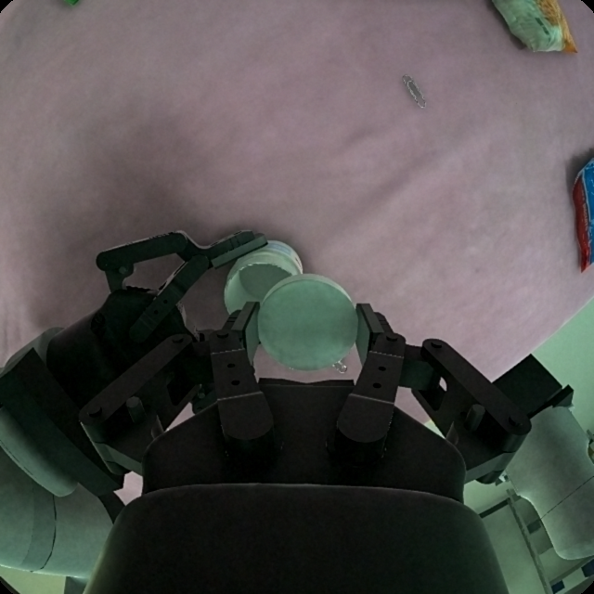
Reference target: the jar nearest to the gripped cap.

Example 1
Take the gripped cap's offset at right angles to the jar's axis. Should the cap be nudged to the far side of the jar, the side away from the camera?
No
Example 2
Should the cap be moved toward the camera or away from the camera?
toward the camera
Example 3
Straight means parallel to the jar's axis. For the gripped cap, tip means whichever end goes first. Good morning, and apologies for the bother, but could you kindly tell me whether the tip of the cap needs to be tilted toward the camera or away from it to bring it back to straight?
Toward
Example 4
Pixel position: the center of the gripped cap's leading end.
(307, 319)
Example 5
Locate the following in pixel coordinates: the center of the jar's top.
(261, 298)
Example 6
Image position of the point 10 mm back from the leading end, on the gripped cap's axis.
(306, 326)
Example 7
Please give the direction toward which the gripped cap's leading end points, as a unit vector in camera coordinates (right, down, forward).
[0.05, -0.35, 0.94]
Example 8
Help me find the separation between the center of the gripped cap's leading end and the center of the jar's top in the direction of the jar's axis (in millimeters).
7.6
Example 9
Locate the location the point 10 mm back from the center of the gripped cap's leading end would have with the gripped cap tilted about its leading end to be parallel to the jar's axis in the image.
(308, 328)
